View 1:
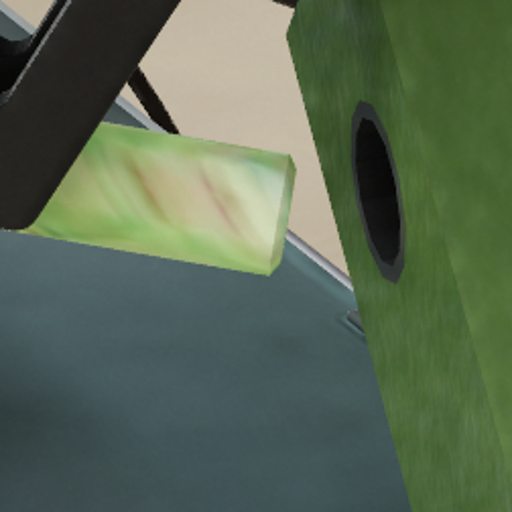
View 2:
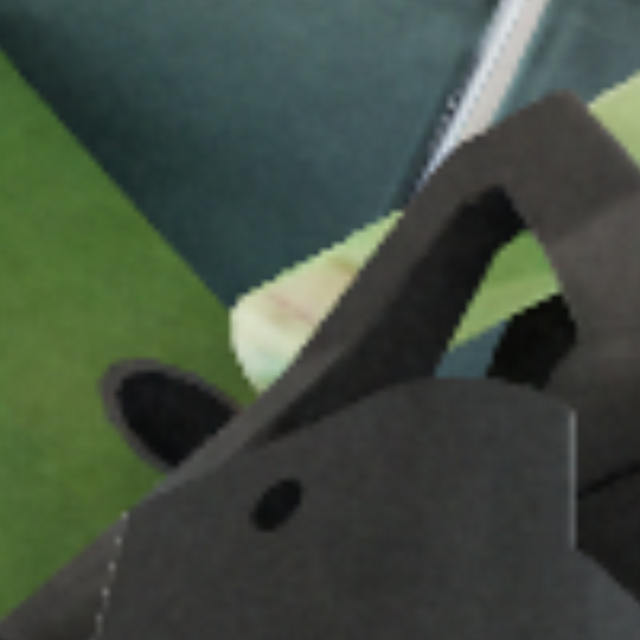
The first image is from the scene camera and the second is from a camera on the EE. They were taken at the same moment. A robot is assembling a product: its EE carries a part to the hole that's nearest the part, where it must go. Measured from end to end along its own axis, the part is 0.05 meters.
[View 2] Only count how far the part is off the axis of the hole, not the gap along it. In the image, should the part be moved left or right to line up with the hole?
Left
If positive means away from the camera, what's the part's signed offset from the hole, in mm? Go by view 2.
+4 mm
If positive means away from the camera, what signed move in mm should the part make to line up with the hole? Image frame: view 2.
-4 mm
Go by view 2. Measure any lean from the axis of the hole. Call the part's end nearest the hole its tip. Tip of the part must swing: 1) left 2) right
2
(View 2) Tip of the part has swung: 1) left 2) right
1
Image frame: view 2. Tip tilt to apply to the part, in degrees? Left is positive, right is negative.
-24°
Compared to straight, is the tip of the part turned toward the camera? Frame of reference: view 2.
No
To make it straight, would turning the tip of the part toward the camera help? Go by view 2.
Yes
